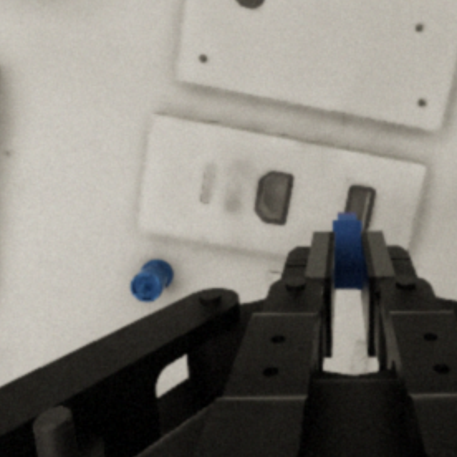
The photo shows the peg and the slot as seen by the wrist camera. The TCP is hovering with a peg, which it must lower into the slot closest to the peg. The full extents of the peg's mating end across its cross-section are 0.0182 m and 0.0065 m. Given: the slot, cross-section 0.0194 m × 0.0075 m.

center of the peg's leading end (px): (346, 236)
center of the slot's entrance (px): (358, 212)
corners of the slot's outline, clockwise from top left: (354, 189), (371, 192), (362, 235), (345, 232)
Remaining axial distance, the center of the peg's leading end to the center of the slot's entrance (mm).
Unclear from this far: probably 24 to 47 mm. A closer look would settle it.
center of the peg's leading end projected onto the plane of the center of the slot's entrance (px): (342, 205)
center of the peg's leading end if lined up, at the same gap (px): (365, 244)
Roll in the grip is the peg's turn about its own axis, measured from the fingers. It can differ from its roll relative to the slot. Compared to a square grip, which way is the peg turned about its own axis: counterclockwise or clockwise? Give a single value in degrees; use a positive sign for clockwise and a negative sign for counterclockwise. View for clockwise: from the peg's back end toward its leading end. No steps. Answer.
0
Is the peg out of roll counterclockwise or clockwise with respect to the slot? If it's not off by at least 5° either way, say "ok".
counterclockwise
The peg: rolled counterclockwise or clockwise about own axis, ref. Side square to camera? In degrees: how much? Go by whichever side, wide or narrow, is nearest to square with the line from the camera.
clockwise, 2°
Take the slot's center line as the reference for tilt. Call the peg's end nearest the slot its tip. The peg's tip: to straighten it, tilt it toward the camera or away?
Away, by 7°.
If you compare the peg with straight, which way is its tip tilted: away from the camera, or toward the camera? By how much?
Toward the camera, 7 degrees
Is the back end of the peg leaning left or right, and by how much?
Left, 3°
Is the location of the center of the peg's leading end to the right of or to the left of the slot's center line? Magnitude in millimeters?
left, 6 mm
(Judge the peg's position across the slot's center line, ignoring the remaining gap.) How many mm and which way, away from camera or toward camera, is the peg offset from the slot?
4 mm toward the camera.
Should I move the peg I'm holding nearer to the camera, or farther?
I should move it farther.
